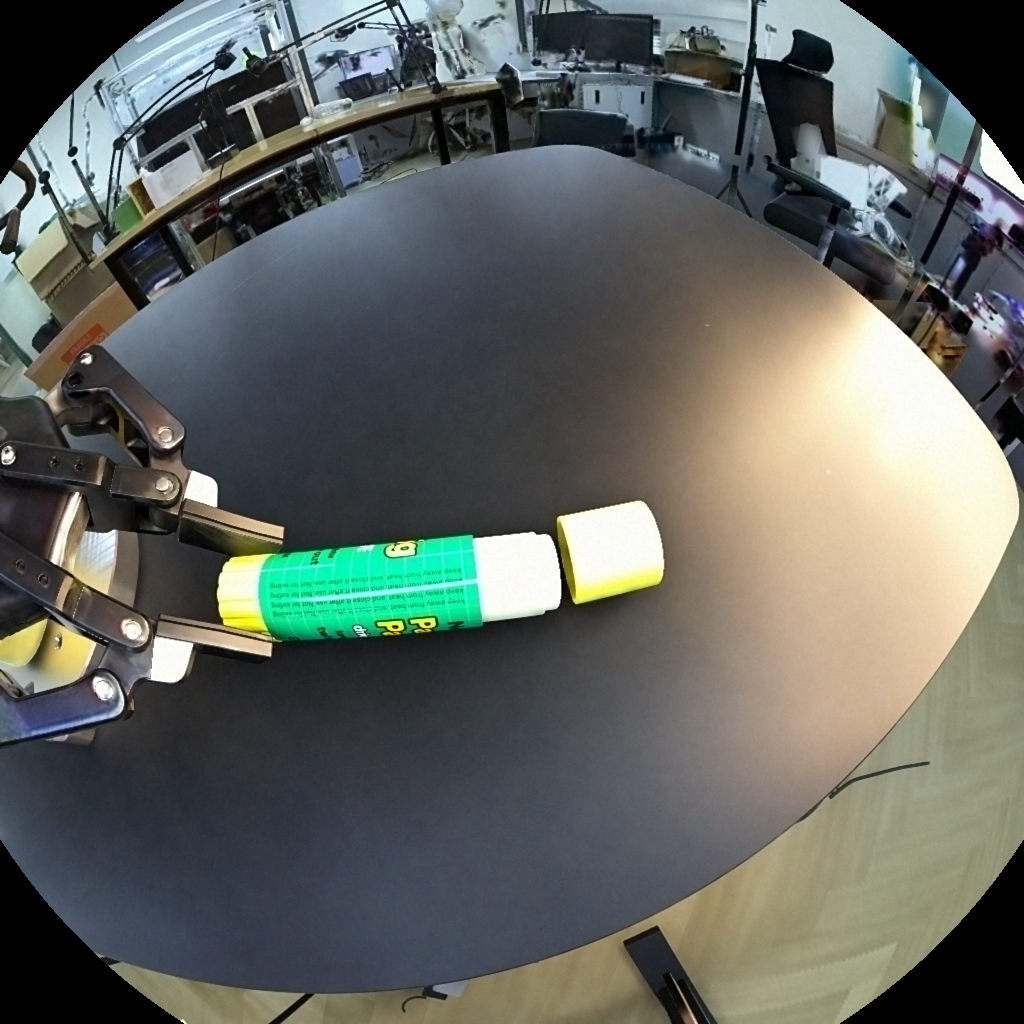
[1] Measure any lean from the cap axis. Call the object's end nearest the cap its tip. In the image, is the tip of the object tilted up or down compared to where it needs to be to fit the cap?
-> down
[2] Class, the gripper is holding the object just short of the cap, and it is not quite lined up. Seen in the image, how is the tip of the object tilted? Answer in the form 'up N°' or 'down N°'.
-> down 4.5°
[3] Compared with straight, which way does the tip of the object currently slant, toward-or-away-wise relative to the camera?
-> Away from the camera
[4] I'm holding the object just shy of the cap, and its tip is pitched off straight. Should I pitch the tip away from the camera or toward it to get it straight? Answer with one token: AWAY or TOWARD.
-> TOWARD
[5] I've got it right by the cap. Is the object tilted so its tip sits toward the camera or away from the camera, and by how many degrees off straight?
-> Tip away from the camera, 7.3°
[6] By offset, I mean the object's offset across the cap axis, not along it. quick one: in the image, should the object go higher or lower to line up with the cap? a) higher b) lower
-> a
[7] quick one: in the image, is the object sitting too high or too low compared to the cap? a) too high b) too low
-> b
